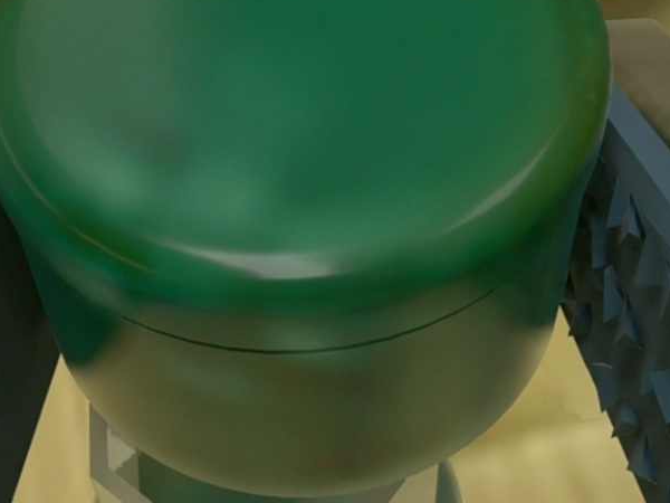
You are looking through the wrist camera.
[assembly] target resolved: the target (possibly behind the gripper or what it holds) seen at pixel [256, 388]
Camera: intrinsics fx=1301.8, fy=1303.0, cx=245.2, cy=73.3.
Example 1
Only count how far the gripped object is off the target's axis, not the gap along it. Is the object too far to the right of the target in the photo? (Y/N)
Y
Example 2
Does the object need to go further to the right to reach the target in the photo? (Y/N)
N
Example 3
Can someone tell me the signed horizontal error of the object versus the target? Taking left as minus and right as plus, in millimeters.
+4.2 mm
